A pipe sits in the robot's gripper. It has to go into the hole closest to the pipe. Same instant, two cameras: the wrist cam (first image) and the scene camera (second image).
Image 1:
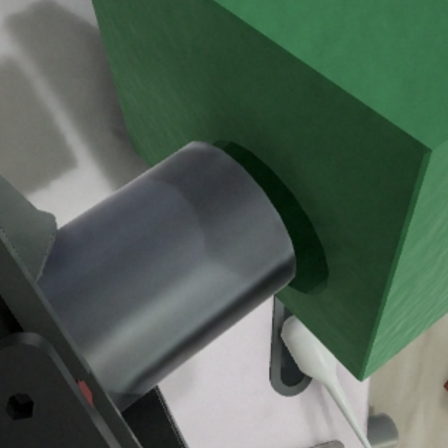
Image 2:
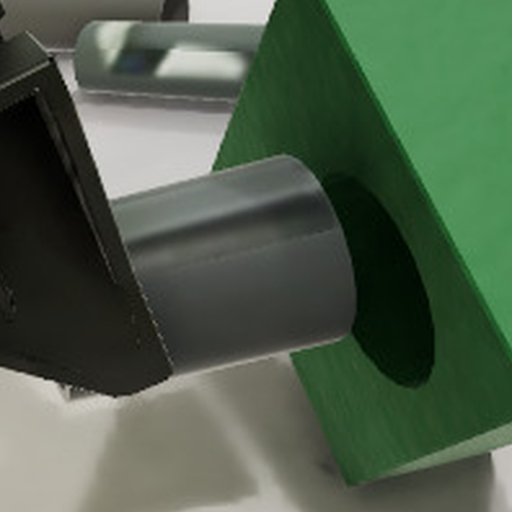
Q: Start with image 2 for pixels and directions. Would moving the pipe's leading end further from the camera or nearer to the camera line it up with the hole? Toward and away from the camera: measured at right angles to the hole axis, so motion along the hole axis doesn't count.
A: nearer
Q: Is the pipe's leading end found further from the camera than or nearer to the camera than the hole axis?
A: further
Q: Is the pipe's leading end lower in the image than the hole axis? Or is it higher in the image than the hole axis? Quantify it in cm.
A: higher, 0.99 cm
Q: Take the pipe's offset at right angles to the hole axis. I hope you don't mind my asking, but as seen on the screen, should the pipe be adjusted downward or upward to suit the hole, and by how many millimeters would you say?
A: Downward, 9.9 mm
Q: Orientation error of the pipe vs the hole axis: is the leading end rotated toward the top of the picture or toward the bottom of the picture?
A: down
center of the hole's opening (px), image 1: [262, 218]
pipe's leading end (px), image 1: [235, 214]
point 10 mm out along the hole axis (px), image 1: [232, 240]
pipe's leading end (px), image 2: [306, 247]
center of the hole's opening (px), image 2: [369, 279]
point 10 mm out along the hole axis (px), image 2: [319, 293]
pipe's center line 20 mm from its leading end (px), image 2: [211, 270]
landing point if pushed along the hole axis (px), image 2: [348, 235]
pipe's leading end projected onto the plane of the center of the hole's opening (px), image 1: [262, 195]
